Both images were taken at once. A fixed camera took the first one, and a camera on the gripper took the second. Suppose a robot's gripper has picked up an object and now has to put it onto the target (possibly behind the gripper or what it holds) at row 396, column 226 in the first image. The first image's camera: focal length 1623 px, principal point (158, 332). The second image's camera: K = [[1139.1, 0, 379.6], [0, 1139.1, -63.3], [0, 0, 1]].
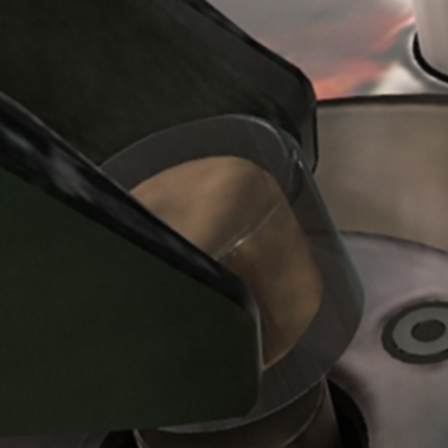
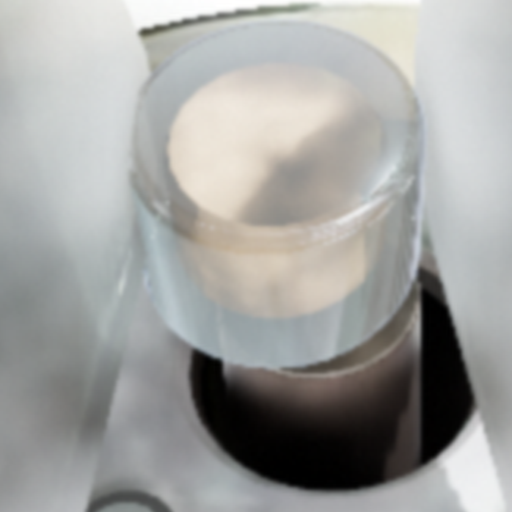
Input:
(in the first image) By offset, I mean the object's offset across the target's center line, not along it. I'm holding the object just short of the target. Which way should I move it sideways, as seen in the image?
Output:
Left.
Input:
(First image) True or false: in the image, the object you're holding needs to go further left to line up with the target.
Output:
True
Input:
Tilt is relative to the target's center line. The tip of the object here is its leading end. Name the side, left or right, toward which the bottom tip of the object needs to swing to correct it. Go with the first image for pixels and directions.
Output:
left
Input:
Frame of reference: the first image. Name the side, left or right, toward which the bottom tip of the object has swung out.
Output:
right
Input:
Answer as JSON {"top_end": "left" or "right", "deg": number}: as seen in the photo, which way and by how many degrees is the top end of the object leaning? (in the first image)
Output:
{"top_end": "left", "deg": 9}
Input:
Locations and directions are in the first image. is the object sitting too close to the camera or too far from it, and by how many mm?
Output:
too far from the camera, 2 mm
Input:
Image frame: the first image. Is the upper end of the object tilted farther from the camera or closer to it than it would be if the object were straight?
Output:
farther
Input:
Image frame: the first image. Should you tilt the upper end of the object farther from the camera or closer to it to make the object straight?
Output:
closer
